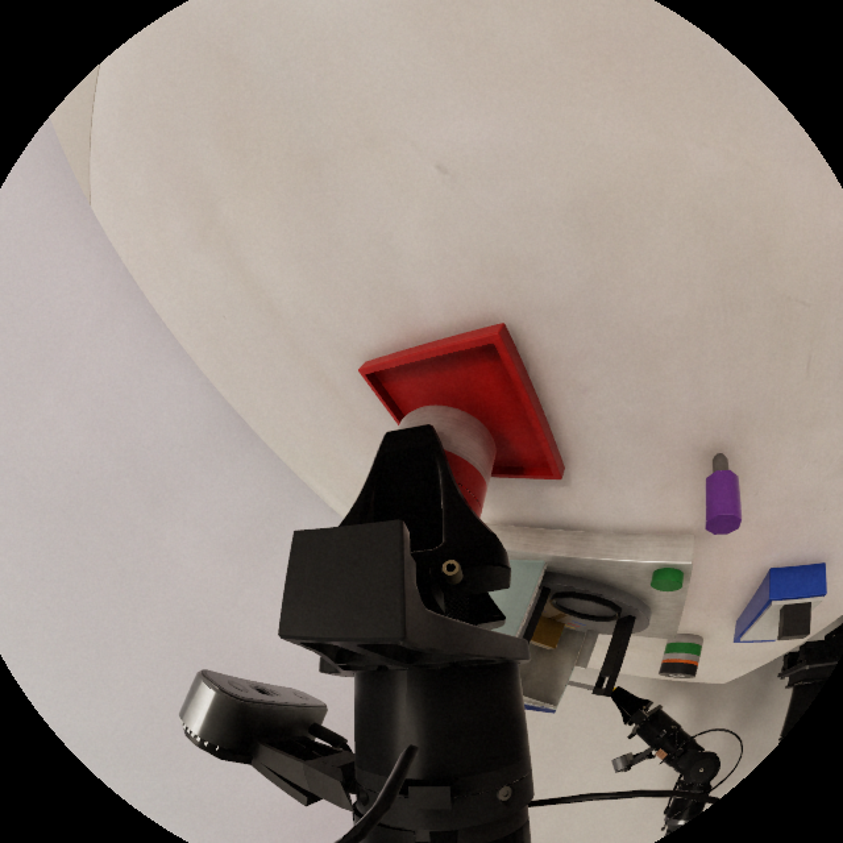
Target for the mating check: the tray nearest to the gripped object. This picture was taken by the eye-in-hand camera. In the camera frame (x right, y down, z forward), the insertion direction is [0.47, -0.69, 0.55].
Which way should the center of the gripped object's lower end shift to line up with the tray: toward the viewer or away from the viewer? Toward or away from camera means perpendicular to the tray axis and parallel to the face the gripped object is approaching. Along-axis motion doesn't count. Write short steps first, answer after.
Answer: Leading end at (447, 439), tray at (457, 424)
Gap along the axis ≈ 7.9 mm
Pushed straight in, it lands at (454, 429)
Its miss has a component of 6.4 px away from the viewer
Scale that way ≈ 1.11 px/mm
Offset = 6.4 / 1.11 = 5.8 mm
So: Toward
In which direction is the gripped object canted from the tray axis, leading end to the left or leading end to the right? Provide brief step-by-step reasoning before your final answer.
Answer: Leading end at (447, 439)
10 mm back along its center line: (442, 454)
If it were straight, that would be at (439, 454)
The difference has a component of 2.9 px to the right
At about 1.98 px/mm, that's 2.9 / 1.98 = 1.5 mm
Its tail end leans asin(1.5 / 10) = 9° that way, so its leading end points to the left
So: Left
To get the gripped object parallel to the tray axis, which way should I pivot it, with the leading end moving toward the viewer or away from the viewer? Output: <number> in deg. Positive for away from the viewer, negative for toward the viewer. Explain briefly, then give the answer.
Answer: If it were straight, the gripped object would be seen about 57° from end-on
It's seen about 52° from end-on
Its tail end leans 57 - 52 = 5° toward the viewer, so its leading end points away from the viewer
So: -5
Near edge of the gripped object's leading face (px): (464, 410)
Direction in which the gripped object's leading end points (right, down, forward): [0.31, -0.70, 0.64]
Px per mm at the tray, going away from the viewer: 1.1
